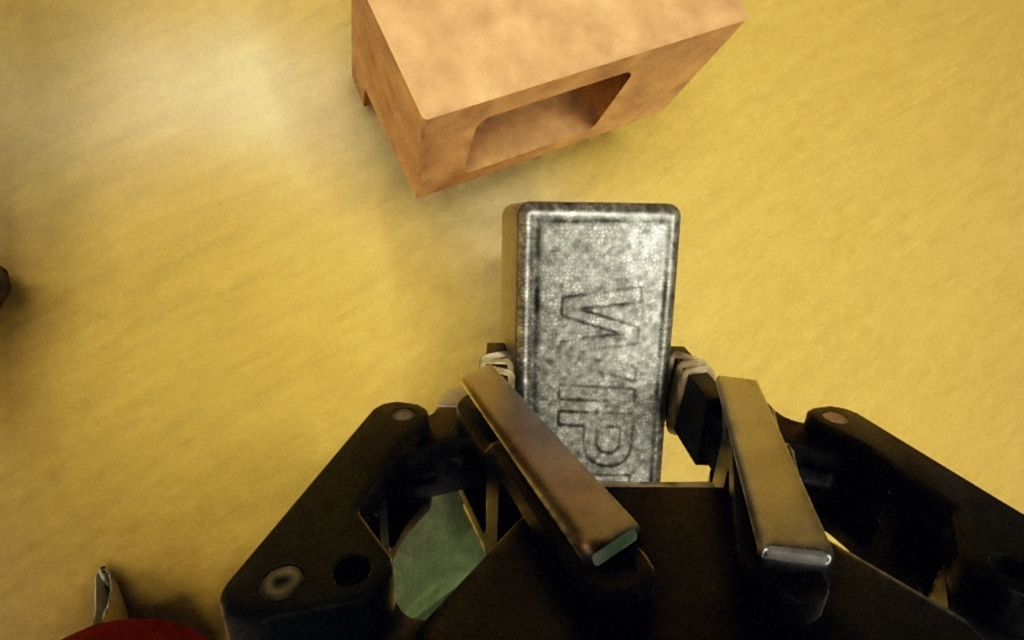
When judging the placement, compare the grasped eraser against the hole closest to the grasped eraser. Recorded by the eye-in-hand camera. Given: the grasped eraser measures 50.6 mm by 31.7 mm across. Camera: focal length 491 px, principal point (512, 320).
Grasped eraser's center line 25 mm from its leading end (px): (584, 282)
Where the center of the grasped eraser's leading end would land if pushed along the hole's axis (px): (548, 123)
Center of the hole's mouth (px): (543, 125)
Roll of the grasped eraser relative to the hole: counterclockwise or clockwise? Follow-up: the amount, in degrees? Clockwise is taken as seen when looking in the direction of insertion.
Counterclockwise, 6 deg
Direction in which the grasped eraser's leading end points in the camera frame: [0.01, -0.98, -0.20]
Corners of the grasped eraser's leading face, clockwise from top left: (503, 203), (522, 200), (681, 202), (637, 204)
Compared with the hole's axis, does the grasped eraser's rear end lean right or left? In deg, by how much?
Left, 28 deg
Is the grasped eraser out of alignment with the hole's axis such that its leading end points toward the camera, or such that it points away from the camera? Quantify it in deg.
Toward, 9 deg
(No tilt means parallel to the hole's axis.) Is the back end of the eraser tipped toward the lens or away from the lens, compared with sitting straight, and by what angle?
Away from the lens, 9°
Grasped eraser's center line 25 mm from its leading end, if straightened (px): (621, 274)
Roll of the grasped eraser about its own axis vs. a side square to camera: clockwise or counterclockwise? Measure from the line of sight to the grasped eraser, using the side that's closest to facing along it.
Clockwise
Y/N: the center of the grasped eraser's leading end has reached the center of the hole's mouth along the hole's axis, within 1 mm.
No
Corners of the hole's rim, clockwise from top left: (477, 120), (635, 69), (592, 129), (462, 175)
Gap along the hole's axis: 28.2 mm
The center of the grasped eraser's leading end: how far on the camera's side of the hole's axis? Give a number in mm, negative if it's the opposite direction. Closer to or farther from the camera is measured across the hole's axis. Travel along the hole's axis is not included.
-0.5
